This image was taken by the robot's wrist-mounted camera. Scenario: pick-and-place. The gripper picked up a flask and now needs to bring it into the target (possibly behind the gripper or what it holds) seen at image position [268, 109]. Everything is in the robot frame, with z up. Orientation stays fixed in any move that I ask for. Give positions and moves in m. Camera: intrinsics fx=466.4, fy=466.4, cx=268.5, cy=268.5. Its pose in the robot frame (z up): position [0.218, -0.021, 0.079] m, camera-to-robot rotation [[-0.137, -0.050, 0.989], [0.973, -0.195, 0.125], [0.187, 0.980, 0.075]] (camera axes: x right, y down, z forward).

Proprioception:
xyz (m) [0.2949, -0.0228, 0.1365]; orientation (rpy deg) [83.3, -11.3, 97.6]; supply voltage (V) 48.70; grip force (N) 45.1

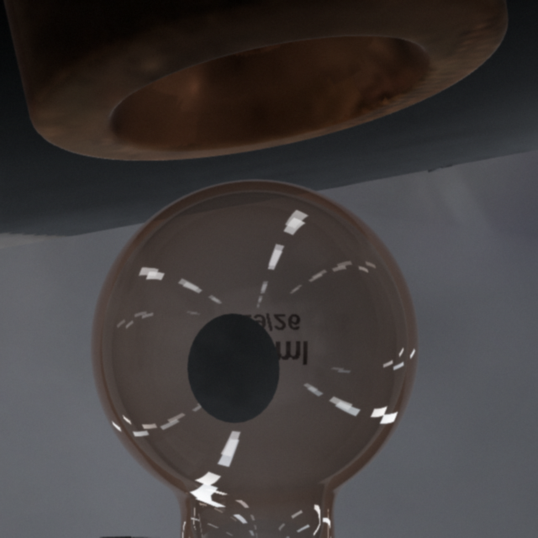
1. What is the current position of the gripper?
[0.2949, -0.0228, 0.1365]
